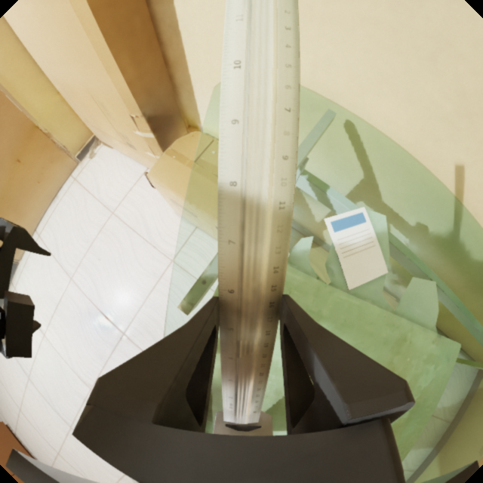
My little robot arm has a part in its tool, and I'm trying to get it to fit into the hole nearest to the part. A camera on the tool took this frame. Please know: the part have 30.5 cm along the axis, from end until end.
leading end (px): (241, 422)
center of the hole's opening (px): (243, 428)
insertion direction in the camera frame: [-0.05, 0.95, 0.32]
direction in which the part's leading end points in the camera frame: [-0.03, 0.93, 0.36]
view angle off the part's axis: 23°
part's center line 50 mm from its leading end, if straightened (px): (244, 396)
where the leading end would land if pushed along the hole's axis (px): (240, 428)
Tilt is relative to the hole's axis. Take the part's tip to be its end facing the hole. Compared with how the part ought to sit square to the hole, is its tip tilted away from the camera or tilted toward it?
Away from the camera
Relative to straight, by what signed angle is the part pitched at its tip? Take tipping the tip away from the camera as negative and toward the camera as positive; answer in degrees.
-2°
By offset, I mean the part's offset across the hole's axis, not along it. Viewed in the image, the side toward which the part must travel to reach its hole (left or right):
Right
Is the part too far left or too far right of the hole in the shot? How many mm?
Left, 3.1 mm
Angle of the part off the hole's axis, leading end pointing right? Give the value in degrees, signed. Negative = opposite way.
1
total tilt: 3°
